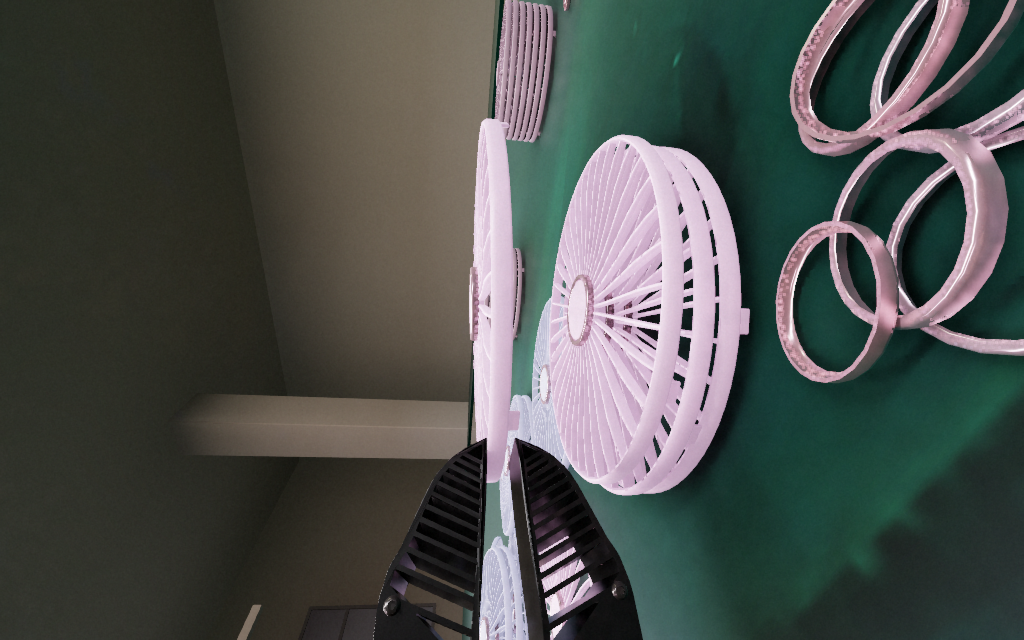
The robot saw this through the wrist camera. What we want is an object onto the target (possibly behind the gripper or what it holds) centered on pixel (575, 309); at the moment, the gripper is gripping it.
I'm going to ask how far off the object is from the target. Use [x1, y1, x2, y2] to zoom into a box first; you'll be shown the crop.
[220, 30, 670, 480]
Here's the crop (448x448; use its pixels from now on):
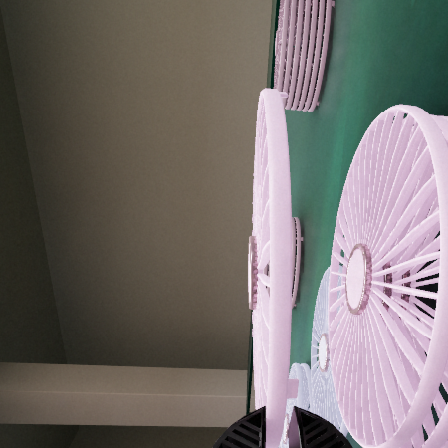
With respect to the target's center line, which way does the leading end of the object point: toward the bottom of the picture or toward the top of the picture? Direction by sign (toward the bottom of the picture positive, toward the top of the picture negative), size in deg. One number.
-3
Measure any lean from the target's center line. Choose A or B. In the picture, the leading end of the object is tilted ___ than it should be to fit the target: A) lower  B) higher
B
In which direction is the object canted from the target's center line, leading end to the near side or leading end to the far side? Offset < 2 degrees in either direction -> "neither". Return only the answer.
neither
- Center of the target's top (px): x=353, y=278
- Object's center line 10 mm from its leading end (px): x=254, y=272
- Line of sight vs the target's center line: 74 degrees
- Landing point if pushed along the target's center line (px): x=354, y=277
